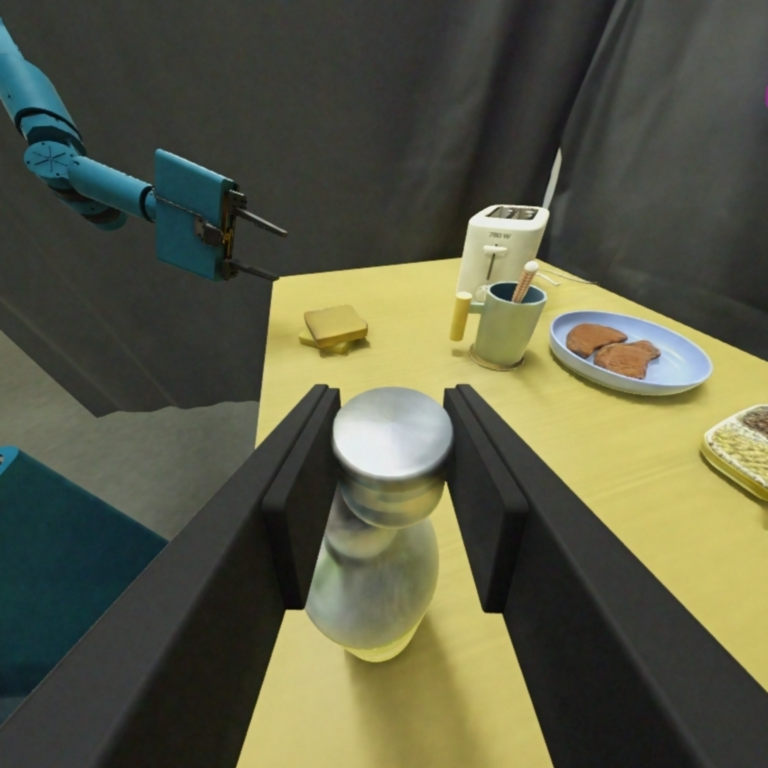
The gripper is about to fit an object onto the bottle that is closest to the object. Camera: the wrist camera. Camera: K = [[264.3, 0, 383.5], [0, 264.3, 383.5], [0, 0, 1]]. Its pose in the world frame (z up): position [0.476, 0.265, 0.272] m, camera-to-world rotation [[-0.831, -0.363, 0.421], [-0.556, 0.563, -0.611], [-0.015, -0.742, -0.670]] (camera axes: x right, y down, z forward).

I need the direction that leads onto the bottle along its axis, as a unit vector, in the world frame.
[0.00, 0.00, -1.00]
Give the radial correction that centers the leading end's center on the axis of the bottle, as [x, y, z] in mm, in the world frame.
[9.7, 4.7, 0.0]
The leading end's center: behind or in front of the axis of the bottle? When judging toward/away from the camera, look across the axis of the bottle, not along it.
in front
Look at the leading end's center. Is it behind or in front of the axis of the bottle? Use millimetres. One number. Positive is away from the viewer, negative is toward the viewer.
-2.6
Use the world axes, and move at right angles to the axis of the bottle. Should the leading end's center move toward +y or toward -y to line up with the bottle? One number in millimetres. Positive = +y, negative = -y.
4.7
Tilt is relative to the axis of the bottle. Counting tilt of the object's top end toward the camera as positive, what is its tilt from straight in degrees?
-4°
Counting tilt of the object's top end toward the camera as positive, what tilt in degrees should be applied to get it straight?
4°
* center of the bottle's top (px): (356, 486)
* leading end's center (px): (392, 477)
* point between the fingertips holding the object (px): (391, 422)
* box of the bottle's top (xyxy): [312, 448, 400, 533]
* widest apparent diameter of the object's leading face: 103 px
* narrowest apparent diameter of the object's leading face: 92 px
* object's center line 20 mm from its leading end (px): (392, 429)
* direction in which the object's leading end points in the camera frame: [0.02, 0.79, 0.61]
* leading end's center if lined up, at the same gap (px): (354, 473)
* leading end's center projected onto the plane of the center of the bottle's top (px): (391, 490)
